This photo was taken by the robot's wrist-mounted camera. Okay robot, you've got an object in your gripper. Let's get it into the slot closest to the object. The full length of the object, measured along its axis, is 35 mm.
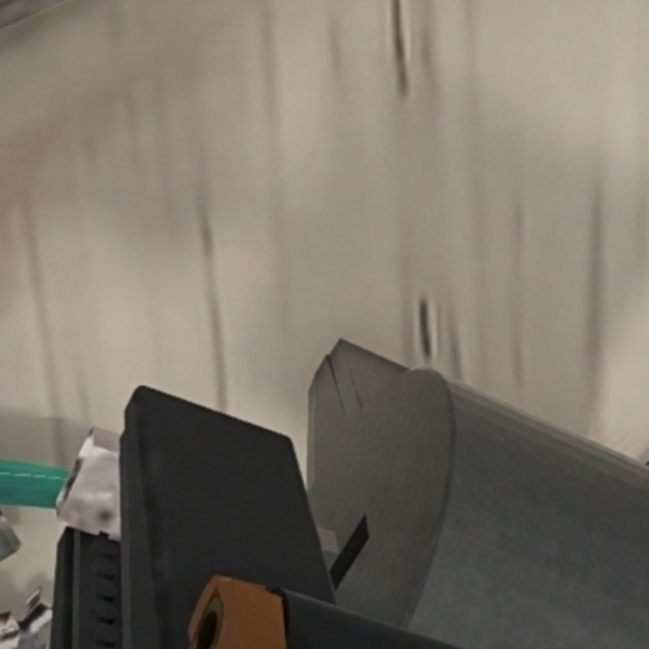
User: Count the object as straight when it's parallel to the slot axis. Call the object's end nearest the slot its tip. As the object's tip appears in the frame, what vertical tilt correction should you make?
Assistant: Tip tilted down

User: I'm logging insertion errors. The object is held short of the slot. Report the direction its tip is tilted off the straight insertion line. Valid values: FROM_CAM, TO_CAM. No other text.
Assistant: FROM_CAM

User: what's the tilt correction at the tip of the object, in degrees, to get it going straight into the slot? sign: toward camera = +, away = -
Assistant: +3°

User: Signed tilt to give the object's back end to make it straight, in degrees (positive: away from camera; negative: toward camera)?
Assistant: +3°
